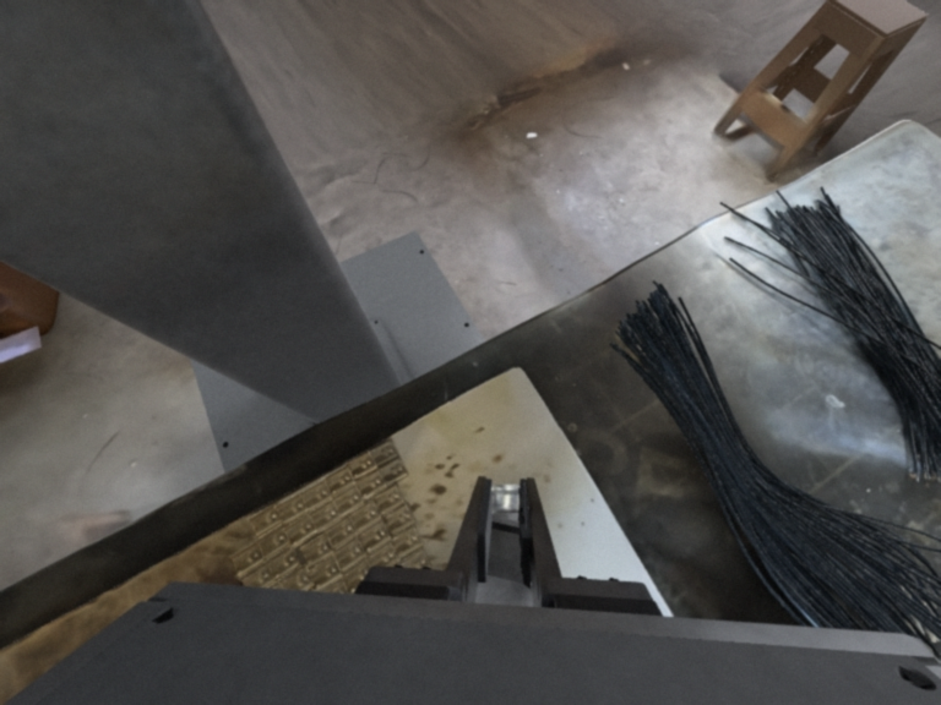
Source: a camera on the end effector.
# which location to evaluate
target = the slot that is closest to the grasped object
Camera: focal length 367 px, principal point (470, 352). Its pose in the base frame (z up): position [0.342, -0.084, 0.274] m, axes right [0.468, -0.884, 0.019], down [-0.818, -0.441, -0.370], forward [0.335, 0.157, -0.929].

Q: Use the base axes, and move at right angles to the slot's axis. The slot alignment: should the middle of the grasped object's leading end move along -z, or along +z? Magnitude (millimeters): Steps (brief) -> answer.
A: Move right ≈ 0.1 mm, along [0.25, -0.96, 0.11]
Move farther from the camera ≈ 0.0 mm, along [0.46, 0.01, -0.89]
z: 0.1 × 0.11 + 0.0 × -0.89 = 0.0 mm
=> 0.0 mm
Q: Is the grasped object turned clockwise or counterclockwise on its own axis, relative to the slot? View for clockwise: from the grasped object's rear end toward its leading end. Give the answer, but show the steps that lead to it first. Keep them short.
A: Across its leading end, its midline runs from (489, 512) to (522, 511)
Matched to the slot, that would run from (489, 510) to (522, 512)
So it's rolled about 9° counterclockwise
=> Counterclockwise
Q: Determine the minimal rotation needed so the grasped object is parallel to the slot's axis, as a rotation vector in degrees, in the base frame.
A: [4, 2, -9]
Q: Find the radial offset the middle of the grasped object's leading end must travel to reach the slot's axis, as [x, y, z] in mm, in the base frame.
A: [0.0, -0.1, 0.1]
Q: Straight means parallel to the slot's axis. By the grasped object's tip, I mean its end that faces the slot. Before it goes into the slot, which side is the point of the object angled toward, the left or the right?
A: It's angled toward the right.
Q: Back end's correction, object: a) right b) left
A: a
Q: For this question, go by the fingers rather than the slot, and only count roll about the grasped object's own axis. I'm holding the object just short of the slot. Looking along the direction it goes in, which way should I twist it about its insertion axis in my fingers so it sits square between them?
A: Clockwise
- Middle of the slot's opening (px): (503, 527)
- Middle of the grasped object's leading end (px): (506, 511)
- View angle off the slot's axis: 61 deg
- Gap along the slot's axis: 8.0 mm
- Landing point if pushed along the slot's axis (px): (503, 527)
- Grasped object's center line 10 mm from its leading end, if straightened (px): (509, 492)
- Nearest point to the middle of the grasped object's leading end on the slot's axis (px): (506, 511)
